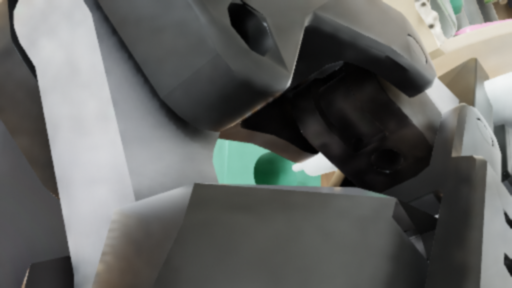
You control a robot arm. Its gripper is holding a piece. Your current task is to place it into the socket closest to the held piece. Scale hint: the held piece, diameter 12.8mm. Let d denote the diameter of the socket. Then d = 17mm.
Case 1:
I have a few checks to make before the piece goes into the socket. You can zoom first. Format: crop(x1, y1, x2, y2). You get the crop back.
crop(220, 110, 320, 210)
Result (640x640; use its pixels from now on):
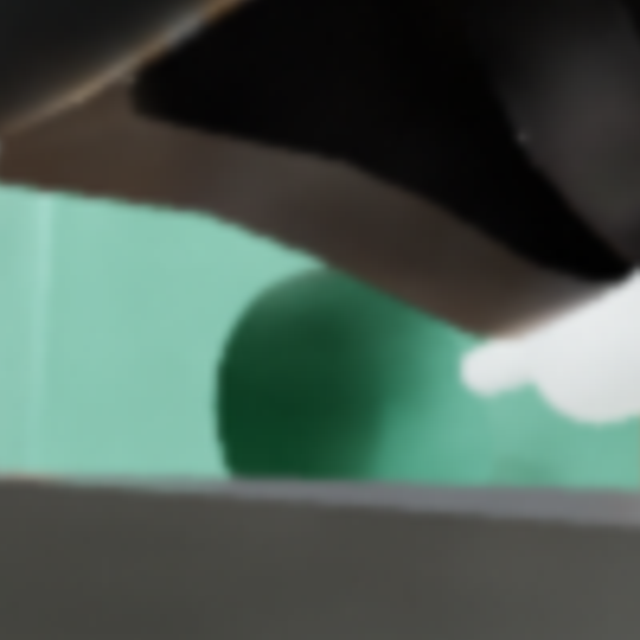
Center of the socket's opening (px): [356, 426]
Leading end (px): [471, 375]
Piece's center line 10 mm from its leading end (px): [588, 339]
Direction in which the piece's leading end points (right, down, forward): [-0.51, 0.21, 0.83]
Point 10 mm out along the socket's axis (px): [467, 377]
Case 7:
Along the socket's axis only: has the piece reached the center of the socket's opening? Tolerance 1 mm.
No
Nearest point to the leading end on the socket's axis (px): [415, 400]
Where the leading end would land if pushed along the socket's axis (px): [411, 401]
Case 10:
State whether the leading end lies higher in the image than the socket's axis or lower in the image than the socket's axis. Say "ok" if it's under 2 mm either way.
ok
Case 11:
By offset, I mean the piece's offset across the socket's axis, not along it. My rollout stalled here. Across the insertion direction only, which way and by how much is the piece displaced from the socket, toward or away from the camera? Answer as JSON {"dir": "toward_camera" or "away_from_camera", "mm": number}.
{"dir": "away_from_camera", "mm": 4}
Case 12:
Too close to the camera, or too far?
Too far.
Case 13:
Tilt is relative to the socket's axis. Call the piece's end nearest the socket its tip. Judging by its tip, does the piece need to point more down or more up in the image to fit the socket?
down
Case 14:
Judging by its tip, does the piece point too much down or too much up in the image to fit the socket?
up
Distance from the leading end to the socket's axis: 4 mm
